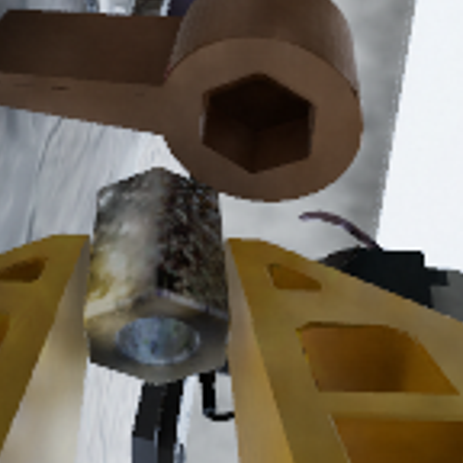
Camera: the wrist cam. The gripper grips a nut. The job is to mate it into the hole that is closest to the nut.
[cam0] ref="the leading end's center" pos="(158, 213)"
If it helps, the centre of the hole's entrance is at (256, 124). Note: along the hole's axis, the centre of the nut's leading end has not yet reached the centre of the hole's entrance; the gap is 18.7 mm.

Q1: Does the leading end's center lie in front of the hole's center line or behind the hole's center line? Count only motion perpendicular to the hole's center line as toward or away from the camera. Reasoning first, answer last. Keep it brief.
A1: Leading end at (158, 213), hole at (256, 124)
Gap along the axis ≈ 18.7 mm
Pushed straight in, it lands at (179, 132)
Its miss has a component of 23.5 px away from the viewer
Scale that way ≈ 4.76 px/mm
Offset = 23.5 / 4.76 = 4.9 mm
Answer: behind

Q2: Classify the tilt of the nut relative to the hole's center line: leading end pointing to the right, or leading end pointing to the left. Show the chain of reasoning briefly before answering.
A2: Leading end at (158, 213)
10 mm back along its center line: (157, 276)
If it were straight, that would be at (143, 269)
The difference has a component of 14.8 px to the right
At about 7.59 px/mm, that's 14.8 / 7.59 = 1.9 mm
Its back end leans asin(1.9 / 10) = 11° that way, so its leading end points to the left
Answer: left
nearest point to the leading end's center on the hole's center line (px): (248, 208)
